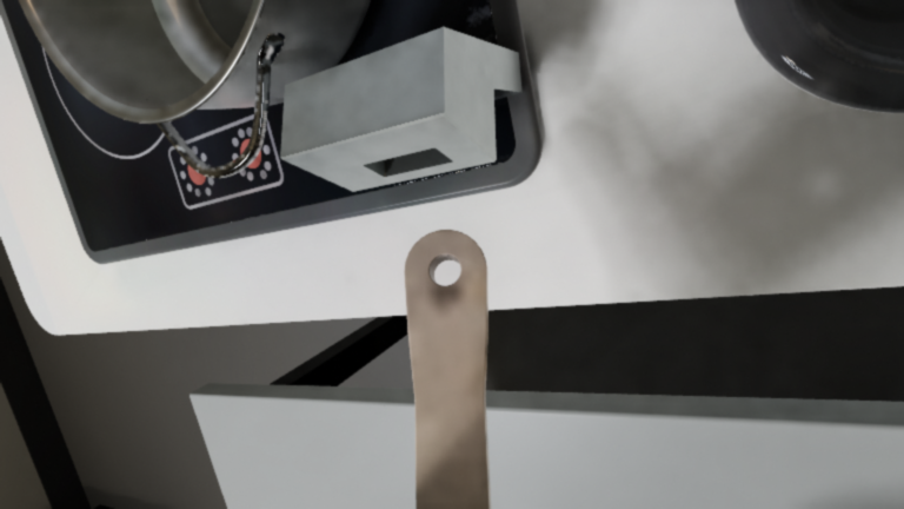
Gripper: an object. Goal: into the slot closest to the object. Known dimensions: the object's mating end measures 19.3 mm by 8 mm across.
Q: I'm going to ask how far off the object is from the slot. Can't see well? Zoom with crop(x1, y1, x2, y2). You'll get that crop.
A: crop(210, 9, 710, 509)
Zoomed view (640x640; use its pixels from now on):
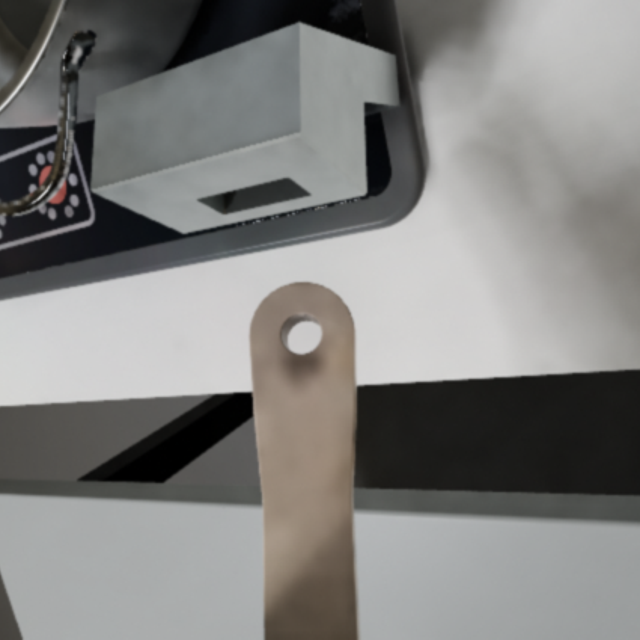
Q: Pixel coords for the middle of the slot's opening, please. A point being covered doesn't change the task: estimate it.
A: (253, 197)
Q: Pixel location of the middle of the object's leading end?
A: (302, 286)
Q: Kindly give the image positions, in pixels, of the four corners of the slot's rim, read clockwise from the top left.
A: (195, 199), (288, 177), (312, 195), (223, 214)
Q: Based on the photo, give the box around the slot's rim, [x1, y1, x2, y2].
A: [195, 177, 312, 214]
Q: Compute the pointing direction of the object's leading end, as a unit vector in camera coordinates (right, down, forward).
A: [-0.03, -0.98, 0.20]
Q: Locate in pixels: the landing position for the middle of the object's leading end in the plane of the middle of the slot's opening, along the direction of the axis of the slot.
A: (301, 200)
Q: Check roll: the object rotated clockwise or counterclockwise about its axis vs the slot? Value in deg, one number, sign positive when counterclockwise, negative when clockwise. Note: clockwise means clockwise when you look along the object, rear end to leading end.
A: -20.7
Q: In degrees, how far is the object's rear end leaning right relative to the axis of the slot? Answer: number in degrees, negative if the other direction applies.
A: +0.8
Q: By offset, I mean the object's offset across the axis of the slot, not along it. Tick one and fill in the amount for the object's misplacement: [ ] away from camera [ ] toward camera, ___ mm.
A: Away from camera, 1.5 mm
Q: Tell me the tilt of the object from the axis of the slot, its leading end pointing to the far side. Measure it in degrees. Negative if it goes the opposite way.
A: -0.4
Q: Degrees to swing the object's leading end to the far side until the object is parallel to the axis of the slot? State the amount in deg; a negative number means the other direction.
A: +0.4
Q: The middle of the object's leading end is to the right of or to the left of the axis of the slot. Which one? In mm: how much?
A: 9.3 mm right
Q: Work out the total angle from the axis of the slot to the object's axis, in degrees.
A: 0.9
